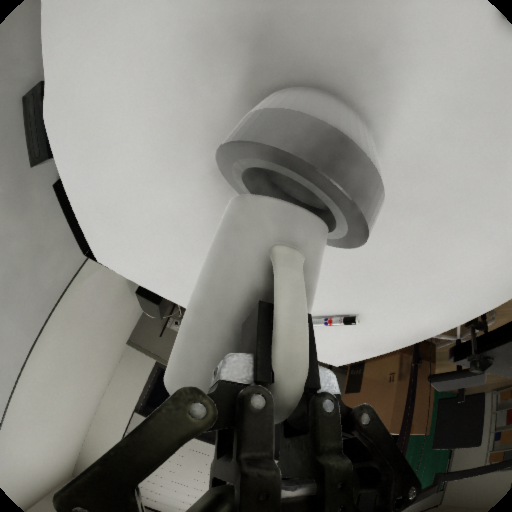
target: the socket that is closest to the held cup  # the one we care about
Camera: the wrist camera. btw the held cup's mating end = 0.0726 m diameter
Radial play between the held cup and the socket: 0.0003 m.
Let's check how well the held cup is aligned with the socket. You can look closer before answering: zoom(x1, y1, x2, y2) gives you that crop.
zoom(130, 100, 410, 380)
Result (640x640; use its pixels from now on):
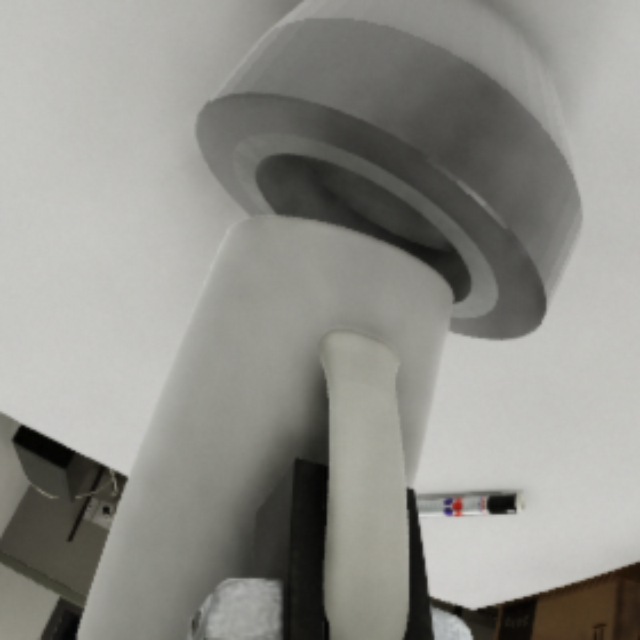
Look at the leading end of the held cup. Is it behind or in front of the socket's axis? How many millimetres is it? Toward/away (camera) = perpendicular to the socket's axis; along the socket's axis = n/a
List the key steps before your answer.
Leading end at (339, 267), socket at (359, 235)
Gap along the axis ≈ 10.9 mm
Pushed straight in, it lands at (357, 238)
Its miss has a component of 3.6 px away from the viewer
Scale that way ≈ 1.14 px/mm
Offset = 3.6 / 1.14 = 3.2 mm
=> Behind, 3.2 mm
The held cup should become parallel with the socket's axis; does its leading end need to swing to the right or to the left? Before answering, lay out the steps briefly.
Leading end at (339, 267)
50 mm back along its center line: (289, 430)
If it were straight, that would be at (250, 412)
The difference has a component of 42.0 px to the right
At about 3.5 px/mm, that's 42.0 / 3.5 = 12.0 mm
Its tail end leans asin(12.0 / 50) = 14° that way, so its leading end points to the left
=> Right
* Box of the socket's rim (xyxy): [254, 153, 470, 304]
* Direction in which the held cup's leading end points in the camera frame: [0.30, -0.95, 0.10]
